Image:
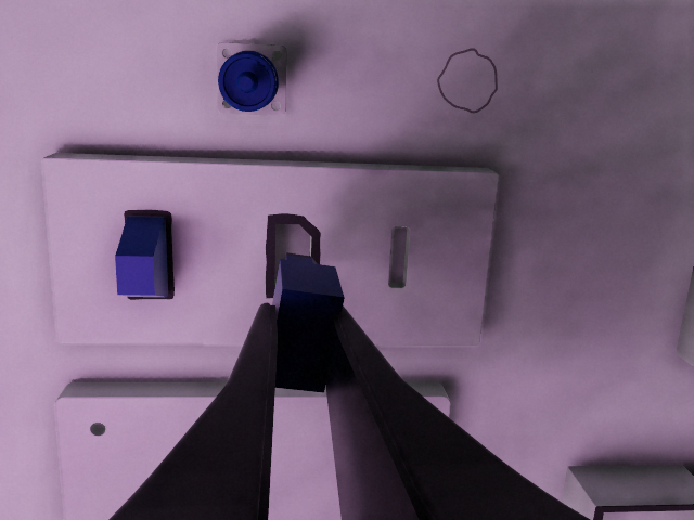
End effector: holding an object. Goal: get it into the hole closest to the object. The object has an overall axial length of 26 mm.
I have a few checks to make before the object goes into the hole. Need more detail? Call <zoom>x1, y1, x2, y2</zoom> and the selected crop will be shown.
<zoom>220, 210, 400, 390</zoom>
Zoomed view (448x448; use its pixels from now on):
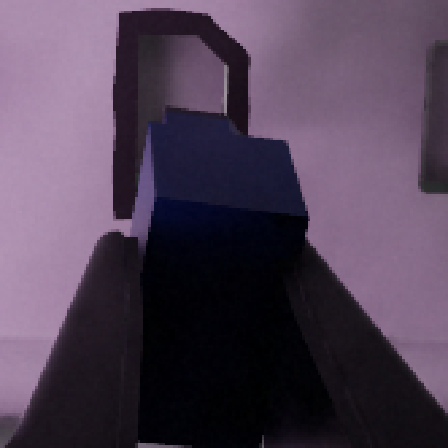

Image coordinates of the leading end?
(191, 195)

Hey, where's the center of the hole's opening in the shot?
(181, 118)

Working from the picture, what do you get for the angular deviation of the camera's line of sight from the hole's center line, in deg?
17°

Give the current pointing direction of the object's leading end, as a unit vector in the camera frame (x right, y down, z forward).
[-0.12, -0.35, 0.93]

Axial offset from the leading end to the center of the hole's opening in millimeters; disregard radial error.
24.7 mm

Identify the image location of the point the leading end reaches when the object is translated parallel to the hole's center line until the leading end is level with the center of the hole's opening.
(186, 119)

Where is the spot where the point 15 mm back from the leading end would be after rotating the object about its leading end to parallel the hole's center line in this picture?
(195, 254)

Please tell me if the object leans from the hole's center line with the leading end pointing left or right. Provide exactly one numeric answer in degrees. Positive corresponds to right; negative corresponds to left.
-1

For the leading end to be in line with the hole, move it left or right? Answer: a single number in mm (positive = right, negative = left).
-0.5

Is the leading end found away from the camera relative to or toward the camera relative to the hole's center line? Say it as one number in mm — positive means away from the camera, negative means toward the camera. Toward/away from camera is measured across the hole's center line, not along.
0.1

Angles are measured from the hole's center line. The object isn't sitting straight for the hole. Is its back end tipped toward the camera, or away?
Away

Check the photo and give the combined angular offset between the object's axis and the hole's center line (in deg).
4°
